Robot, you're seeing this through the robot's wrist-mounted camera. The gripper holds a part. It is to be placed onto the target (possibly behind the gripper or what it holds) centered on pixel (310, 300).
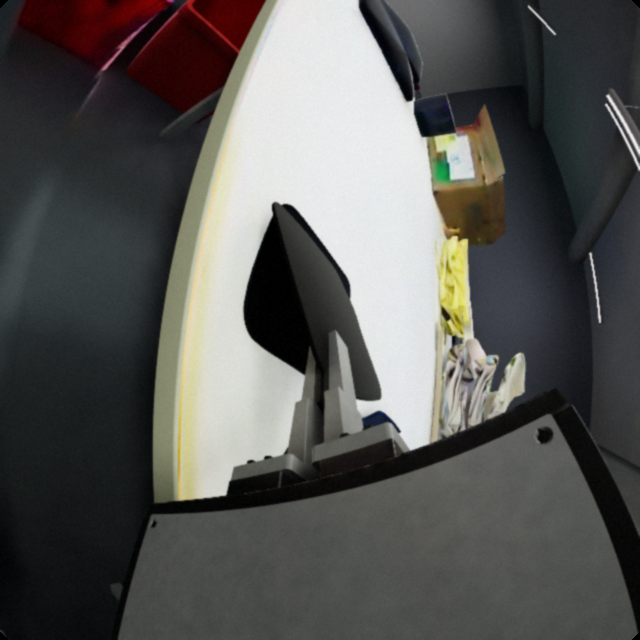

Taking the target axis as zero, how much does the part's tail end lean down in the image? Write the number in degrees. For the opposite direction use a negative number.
-22
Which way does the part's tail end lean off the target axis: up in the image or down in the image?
Up
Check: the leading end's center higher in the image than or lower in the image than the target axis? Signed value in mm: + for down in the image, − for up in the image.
6
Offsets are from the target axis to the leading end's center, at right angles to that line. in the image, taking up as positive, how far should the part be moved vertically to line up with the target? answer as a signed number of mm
+6 mm
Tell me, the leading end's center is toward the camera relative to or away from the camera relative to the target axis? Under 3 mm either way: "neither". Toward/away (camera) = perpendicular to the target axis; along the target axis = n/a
Toward
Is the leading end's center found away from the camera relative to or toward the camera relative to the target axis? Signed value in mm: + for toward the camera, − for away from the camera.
26
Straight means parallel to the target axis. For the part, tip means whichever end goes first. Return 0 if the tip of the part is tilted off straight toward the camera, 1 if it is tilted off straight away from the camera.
0
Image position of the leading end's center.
[332, 308]
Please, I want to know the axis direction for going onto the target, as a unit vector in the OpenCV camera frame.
[-0.86, 0.03, 0.51]
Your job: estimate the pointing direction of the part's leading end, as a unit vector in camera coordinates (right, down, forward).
[-0.86, 0.42, 0.29]
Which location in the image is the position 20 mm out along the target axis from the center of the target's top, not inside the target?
[332, 299]
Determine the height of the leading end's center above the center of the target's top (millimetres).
33
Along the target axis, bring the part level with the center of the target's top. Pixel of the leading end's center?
[292, 310]
